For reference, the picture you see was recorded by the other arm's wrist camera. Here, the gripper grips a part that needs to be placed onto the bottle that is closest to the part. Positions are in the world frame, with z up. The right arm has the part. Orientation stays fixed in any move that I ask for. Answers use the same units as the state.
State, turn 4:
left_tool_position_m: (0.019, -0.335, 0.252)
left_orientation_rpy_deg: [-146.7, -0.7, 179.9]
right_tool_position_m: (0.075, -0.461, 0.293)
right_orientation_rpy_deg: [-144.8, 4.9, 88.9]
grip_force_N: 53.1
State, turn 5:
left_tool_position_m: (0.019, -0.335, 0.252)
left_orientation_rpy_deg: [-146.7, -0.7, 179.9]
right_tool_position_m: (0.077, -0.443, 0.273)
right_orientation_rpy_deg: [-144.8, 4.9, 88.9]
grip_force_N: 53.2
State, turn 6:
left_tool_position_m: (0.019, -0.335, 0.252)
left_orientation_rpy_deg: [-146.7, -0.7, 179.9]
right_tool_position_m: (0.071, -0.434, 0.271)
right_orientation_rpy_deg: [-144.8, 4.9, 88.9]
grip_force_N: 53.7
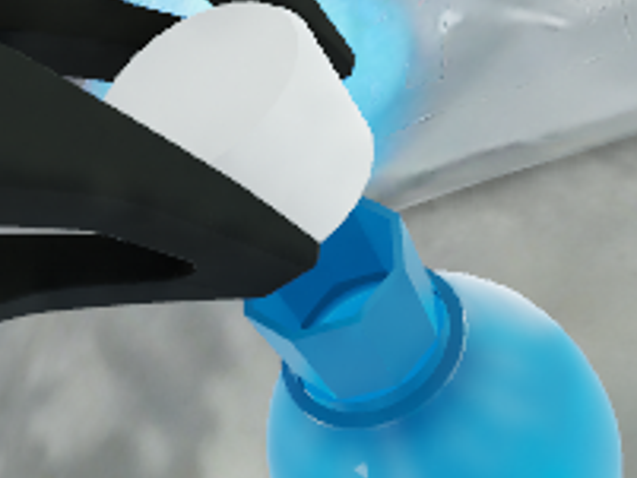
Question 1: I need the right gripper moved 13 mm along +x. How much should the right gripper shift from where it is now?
(0.013, 0.000, 0.000)
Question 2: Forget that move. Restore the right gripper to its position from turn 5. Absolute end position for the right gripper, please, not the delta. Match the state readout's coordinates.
(0.077, -0.443, 0.273)
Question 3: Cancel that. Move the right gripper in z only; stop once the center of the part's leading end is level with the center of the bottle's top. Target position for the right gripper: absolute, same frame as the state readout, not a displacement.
(0.071, -0.434, 0.265)
